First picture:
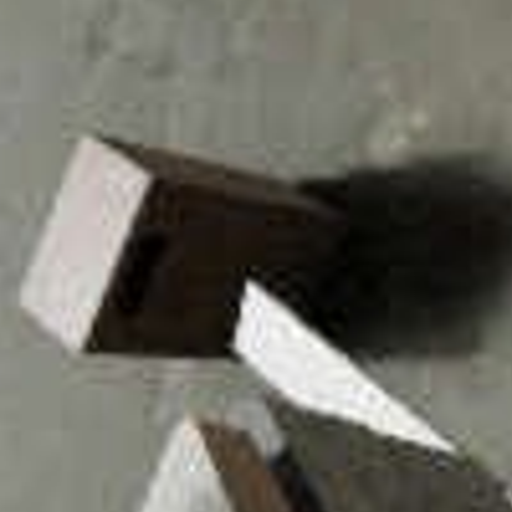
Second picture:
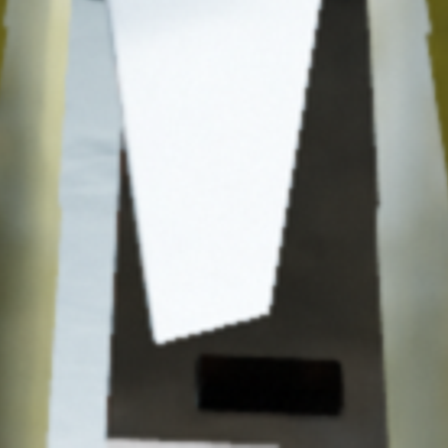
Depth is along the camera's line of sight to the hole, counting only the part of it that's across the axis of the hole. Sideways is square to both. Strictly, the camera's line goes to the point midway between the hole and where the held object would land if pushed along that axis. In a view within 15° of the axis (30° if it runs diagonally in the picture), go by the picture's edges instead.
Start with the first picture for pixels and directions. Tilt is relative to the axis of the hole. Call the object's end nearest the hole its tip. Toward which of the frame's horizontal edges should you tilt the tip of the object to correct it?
Toward the bottom edge
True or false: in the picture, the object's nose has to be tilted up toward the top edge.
False
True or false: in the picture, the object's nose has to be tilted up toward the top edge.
False
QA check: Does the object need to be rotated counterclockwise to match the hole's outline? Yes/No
No
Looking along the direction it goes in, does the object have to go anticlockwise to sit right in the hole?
No
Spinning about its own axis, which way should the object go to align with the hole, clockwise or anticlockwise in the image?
It should go clockwise.
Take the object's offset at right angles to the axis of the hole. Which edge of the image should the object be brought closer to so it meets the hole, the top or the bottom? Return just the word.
bottom
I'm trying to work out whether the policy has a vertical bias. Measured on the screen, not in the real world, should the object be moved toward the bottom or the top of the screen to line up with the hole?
Bottom
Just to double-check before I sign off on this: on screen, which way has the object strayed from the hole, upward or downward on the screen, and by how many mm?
Upward, 6.5 mm
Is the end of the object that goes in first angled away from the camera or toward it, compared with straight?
away
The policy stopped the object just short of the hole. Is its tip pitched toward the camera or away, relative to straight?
Its tip is pitched away from the camera.
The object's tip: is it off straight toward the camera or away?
Away, by 6°.
